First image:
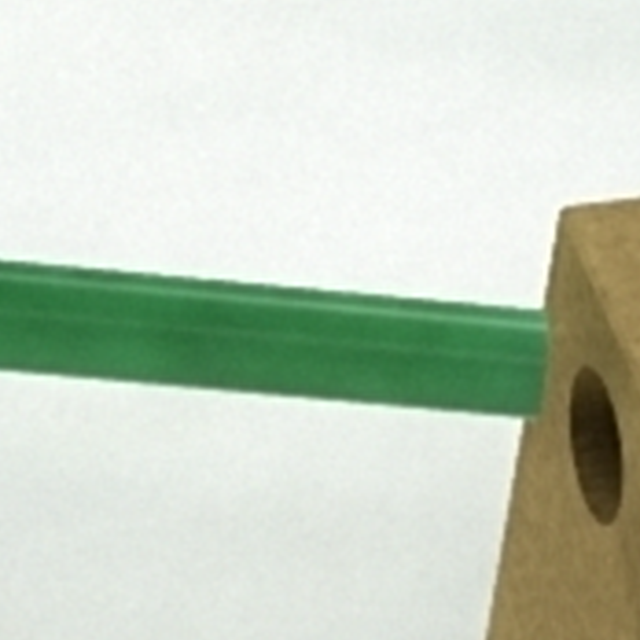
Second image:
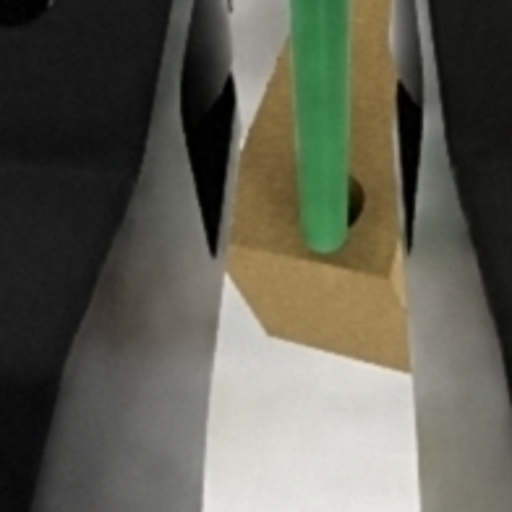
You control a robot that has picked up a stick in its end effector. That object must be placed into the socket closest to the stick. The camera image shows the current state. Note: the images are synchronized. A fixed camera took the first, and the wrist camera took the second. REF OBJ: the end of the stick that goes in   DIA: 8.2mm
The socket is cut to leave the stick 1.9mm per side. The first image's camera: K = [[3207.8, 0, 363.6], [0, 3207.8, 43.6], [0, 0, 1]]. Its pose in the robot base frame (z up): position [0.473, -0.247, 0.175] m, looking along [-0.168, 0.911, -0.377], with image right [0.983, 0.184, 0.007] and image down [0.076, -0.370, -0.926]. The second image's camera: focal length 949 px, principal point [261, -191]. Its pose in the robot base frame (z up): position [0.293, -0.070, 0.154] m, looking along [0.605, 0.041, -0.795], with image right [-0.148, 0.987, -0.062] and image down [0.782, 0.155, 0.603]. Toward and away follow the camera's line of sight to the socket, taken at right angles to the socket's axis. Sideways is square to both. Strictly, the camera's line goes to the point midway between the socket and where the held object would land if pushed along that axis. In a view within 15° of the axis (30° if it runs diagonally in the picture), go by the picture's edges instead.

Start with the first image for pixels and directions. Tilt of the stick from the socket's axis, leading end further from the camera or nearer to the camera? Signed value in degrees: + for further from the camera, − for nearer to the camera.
-10.7
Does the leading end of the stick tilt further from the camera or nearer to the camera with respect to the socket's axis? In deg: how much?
nearer, 10.7°
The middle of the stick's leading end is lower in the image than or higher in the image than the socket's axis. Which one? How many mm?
higher, 6.4 mm
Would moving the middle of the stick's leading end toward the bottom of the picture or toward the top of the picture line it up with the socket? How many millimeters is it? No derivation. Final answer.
down, 6.4 mm
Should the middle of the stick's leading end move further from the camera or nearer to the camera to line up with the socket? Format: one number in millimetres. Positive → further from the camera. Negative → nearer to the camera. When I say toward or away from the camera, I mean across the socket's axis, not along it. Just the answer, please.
4.1
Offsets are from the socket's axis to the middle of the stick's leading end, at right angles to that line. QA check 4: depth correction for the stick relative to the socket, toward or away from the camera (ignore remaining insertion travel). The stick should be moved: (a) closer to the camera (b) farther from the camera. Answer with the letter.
b
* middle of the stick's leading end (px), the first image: [540, 364]
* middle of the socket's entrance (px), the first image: [595, 445]
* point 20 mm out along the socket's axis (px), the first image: [334, 481]
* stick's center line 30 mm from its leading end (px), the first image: [127, 330]
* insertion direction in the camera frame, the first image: [0.96, -0.10, 0.25]
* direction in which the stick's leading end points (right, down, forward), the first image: [1.00, 0.09, 0.05]
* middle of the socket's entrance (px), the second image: [333, 202]
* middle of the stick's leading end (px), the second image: [324, 229]
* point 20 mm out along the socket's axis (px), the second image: [302, 139]
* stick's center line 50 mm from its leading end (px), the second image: [322, 69]
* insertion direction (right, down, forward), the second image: [0.31, 0.77, 0.56]
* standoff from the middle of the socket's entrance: 4.6 mm
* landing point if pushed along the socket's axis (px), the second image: [331, 242]
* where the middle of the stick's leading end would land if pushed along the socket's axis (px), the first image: [600, 357]
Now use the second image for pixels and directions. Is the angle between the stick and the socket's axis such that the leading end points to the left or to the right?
left
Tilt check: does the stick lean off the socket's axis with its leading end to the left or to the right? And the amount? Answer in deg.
left, 11.5°
